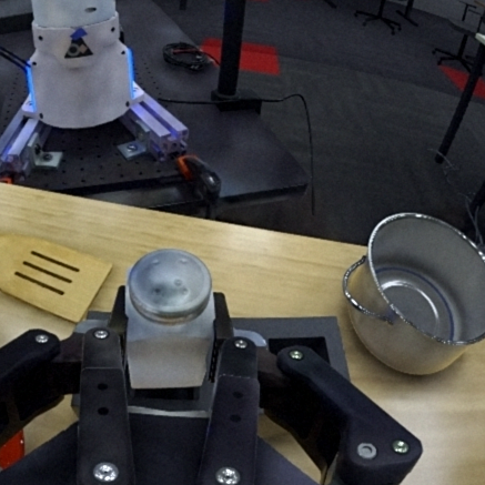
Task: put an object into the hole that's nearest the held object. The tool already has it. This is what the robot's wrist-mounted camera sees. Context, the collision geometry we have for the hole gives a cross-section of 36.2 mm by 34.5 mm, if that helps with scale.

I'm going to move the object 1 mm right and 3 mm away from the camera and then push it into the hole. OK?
Not yet. That move goes the wrong way. Twist the object 5° clockwise, as seen from its back end. Move the object 1 mm right and 3 mm towards the camera. Then guide it straight in.
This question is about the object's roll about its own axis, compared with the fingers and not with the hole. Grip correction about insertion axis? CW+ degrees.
+6°
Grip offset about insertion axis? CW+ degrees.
-6°
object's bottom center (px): [165, 355]
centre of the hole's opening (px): [166, 366]
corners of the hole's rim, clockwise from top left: [135, 334], [199, 337], [199, 400], [129, 396]
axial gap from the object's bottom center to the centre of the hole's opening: 8 mm
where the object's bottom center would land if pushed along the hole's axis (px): [164, 362]
